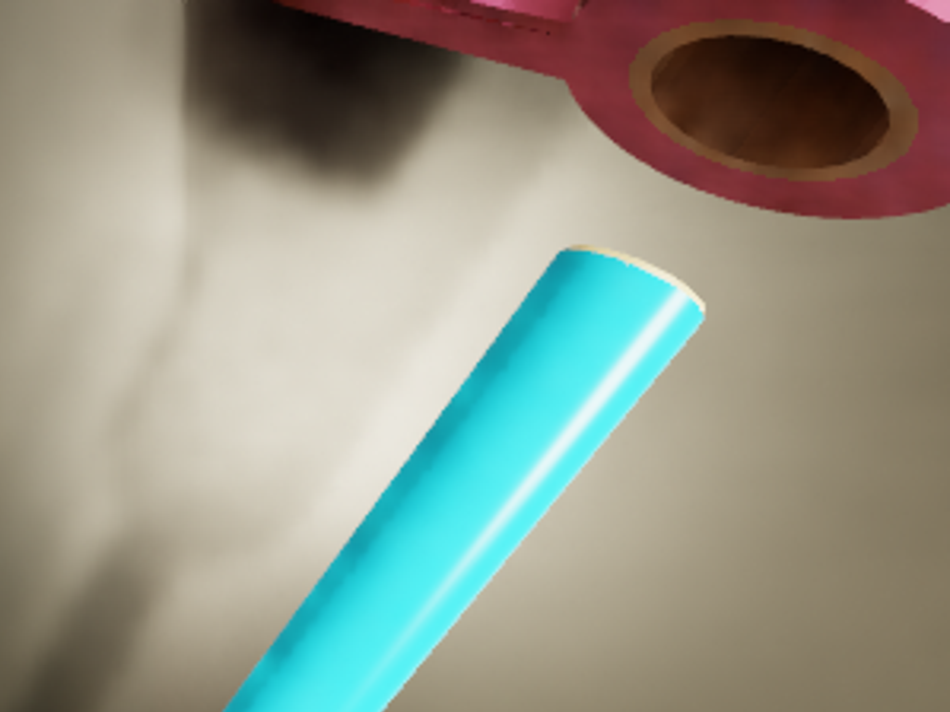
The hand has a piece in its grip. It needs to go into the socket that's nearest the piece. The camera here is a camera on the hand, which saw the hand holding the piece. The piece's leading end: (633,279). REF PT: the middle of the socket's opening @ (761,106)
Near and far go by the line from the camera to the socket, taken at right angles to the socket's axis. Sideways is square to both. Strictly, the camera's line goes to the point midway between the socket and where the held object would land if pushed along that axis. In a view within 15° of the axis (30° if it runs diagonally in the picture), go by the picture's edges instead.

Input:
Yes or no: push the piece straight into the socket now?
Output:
No. Swing the piece's back end 4 degrees towards the camera, pivoting on its leading end. Move the piece 1.9 mm away from the camera. Then push it straight in.
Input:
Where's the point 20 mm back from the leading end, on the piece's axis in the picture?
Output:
(358,634)
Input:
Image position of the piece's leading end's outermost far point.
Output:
(619,297)
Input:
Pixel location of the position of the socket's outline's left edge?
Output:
(653,68)
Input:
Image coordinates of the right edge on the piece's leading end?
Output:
(708,313)
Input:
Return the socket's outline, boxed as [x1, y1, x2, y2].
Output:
[650, 35, 889, 168]
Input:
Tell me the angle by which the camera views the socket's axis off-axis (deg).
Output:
65 degrees
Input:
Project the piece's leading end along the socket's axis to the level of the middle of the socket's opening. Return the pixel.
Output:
(777,85)
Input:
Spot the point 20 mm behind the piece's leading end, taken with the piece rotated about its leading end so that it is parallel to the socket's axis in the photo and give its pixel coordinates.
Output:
(365,639)
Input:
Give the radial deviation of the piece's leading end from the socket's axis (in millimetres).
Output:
1.9 mm
